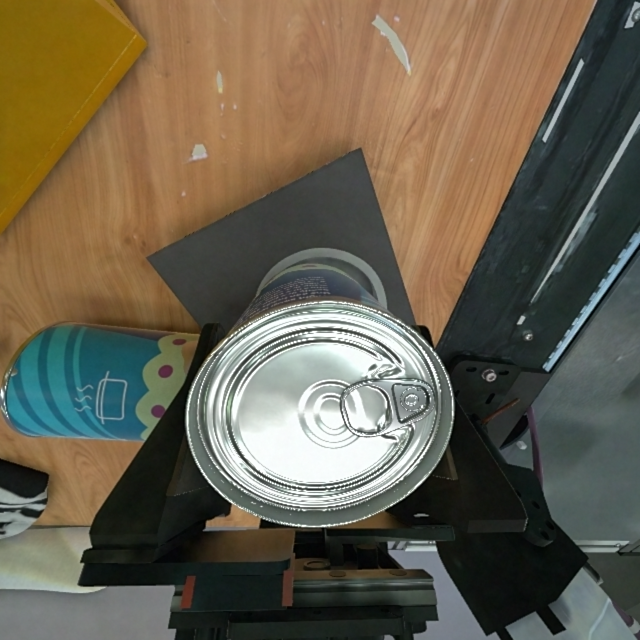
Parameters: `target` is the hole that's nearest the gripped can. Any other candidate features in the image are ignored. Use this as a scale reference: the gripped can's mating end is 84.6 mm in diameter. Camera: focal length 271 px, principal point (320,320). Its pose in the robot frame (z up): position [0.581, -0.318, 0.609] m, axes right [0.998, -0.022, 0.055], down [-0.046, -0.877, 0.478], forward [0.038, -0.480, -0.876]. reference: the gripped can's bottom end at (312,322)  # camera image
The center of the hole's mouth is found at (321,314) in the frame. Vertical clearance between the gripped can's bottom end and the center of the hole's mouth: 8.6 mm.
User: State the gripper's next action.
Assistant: Swing the gripped can's tail end 10.9 deg farther from the camera, pivoting on its leading end. Move the gripped can 7.1 mm right and 1.2 mm closer to the camera. Then push it straight in.
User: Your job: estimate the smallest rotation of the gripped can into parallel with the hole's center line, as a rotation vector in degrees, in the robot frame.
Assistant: [11, -1, 0]
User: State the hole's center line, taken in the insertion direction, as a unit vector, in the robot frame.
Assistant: [0.00, 0.00, -1.00]
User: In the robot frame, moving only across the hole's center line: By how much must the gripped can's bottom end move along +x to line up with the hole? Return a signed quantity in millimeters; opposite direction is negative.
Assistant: +7.1
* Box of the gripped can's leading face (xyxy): [252, 263, 369, 375]
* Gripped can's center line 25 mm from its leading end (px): (313,335)
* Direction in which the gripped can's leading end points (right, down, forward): [-0.06, -0.30, 0.95]
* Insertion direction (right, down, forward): [-0.06, -0.48, 0.88]
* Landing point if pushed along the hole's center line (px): (312,316)
